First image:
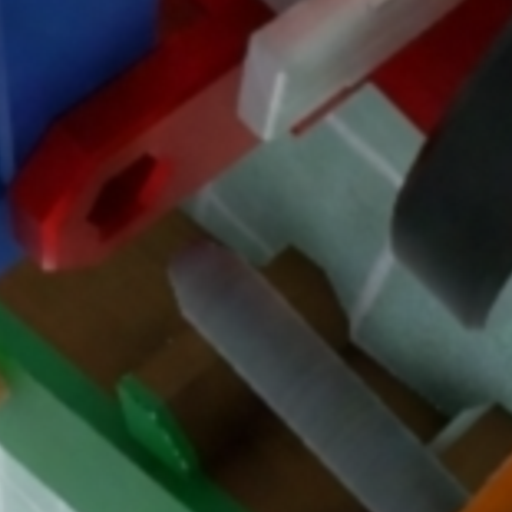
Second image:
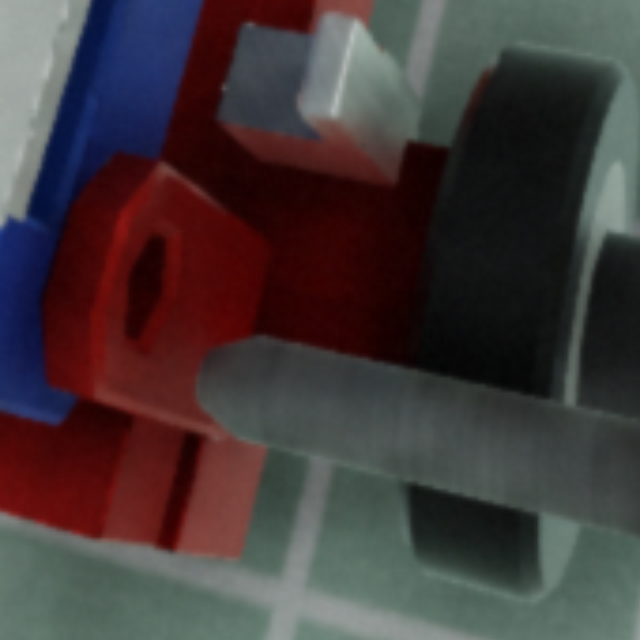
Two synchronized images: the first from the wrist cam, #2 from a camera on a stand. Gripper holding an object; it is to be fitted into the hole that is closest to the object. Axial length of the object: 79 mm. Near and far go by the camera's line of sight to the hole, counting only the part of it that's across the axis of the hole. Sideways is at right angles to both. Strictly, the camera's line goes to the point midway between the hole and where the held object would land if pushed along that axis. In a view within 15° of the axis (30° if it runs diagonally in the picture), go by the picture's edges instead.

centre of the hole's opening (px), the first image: (127, 196)
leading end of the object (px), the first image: (183, 254)
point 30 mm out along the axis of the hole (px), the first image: (355, 425)
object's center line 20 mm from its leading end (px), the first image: (324, 402)
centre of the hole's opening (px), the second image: (153, 286)
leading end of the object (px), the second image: (205, 376)
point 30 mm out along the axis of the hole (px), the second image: (507, 370)
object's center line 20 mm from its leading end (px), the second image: (440, 432)
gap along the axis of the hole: 6 mm
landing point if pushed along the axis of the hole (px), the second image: (144, 361)
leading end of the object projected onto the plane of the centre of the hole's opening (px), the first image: (143, 214)
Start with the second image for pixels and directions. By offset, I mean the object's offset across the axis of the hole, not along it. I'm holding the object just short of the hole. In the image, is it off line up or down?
down
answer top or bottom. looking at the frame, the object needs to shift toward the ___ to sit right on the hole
top
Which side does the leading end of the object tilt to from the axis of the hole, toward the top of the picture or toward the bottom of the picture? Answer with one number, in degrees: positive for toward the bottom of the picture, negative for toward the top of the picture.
1
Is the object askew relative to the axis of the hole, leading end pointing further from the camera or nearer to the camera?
further
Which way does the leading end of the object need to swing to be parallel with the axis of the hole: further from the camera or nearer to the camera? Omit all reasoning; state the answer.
nearer
